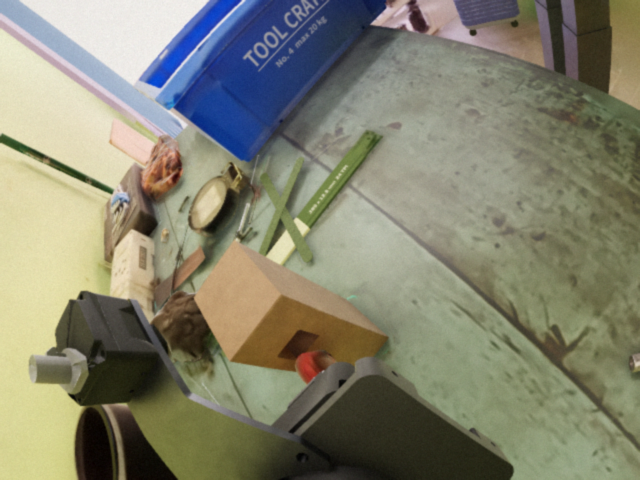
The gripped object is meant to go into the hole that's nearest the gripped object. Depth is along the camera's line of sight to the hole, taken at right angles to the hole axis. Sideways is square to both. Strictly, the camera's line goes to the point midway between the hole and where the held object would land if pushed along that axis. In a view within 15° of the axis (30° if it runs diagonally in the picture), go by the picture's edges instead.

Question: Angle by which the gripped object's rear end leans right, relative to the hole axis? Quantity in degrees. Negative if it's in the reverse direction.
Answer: 1
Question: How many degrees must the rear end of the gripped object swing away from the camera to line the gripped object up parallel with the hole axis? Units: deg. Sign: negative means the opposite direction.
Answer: -9
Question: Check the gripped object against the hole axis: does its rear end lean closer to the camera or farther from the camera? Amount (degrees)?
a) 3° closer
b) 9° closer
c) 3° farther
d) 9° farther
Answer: d
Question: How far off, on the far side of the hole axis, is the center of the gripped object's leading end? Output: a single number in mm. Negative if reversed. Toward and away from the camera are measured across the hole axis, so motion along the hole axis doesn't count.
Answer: 6.5
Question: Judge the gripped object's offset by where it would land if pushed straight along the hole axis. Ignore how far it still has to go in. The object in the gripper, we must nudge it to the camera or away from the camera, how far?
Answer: To the camera, 6.5 mm.
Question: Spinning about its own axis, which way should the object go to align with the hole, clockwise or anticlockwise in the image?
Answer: It should go clockwise.
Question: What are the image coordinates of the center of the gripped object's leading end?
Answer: [305, 355]
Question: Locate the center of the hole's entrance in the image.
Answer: [298, 346]
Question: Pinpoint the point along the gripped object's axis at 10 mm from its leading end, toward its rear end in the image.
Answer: [315, 367]
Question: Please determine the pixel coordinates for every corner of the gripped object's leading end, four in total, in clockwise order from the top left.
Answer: [301, 351], [317, 348], [309, 358], [292, 362]
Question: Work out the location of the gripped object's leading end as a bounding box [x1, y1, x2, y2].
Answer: [292, 348, 317, 362]
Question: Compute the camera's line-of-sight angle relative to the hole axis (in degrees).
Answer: 59
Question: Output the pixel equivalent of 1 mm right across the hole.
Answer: 1.7
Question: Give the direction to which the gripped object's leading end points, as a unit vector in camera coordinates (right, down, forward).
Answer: [-0.63, -0.55, 0.55]
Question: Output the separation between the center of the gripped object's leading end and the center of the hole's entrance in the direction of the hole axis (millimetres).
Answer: 4.4
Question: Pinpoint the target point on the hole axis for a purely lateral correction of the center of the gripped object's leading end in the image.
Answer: [302, 350]
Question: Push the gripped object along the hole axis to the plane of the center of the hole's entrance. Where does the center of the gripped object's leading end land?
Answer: [301, 350]
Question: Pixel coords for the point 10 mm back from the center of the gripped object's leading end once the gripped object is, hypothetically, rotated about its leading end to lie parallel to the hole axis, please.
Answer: [315, 366]
